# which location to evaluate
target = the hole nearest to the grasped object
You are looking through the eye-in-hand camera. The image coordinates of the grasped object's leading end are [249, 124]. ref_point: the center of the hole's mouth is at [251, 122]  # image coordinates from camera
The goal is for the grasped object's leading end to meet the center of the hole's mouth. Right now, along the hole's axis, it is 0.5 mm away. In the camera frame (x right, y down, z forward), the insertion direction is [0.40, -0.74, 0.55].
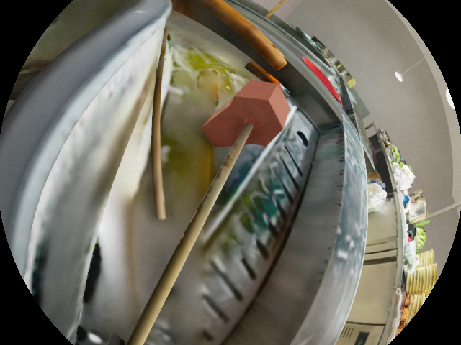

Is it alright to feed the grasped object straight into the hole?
Yes. It's lined up and straight, so guide it straight in.
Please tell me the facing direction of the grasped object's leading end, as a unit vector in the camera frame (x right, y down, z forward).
[0.38, -0.75, 0.54]
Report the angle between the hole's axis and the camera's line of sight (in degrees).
38
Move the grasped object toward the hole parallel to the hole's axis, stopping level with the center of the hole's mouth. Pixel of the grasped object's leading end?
[250, 124]
